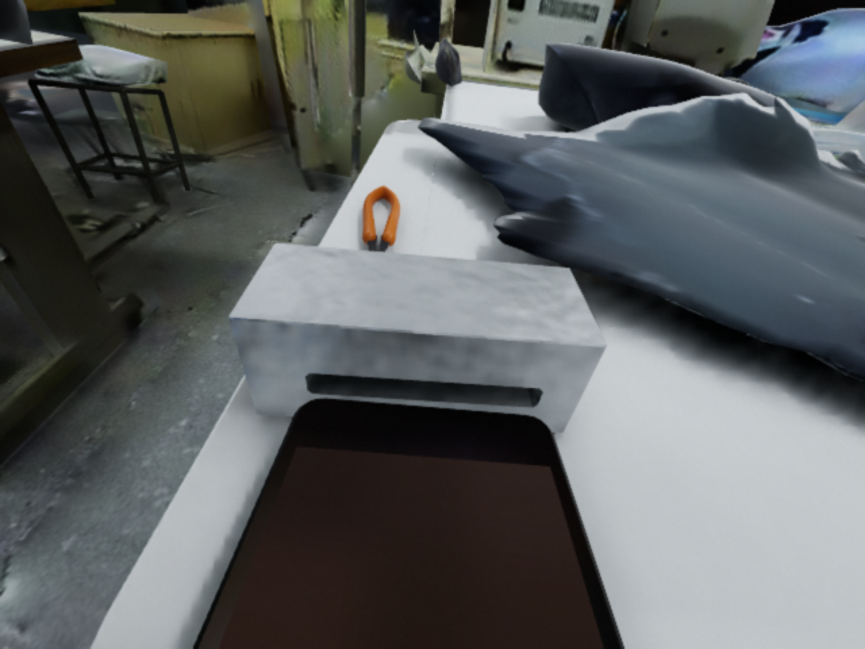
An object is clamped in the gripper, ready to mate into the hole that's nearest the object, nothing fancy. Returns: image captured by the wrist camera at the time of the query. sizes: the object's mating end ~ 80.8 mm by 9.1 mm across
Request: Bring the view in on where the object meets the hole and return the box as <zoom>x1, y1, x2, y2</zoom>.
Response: <zoom>130, 199, 580, 649</zoom>
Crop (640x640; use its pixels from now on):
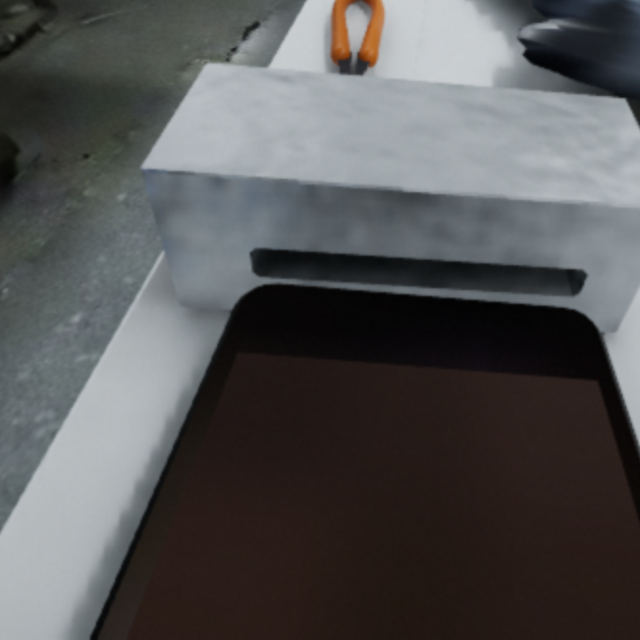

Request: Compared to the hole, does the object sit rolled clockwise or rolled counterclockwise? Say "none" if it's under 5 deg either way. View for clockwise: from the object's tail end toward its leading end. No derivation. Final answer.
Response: none

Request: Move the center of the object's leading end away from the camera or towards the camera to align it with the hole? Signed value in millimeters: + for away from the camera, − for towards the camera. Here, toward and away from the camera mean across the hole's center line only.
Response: 0.0

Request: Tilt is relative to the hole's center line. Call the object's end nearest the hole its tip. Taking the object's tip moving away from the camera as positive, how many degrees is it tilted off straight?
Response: 9°

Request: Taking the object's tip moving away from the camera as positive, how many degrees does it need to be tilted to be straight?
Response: -9°

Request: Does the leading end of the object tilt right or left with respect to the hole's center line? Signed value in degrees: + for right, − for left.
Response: 1

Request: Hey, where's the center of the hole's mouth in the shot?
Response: (420, 273)

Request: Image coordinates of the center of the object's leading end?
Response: (420, 305)

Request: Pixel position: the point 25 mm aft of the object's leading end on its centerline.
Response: (417, 394)

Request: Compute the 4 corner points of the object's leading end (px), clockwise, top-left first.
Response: (260, 277), (580, 304), (571, 332), (262, 306)

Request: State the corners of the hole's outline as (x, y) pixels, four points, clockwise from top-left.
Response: (248, 247), (589, 270), (578, 297), (253, 276)

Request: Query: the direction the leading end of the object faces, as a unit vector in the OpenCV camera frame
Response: [0.01, -0.51, 0.86]

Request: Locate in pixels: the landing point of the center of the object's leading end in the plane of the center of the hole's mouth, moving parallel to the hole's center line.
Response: (421, 273)
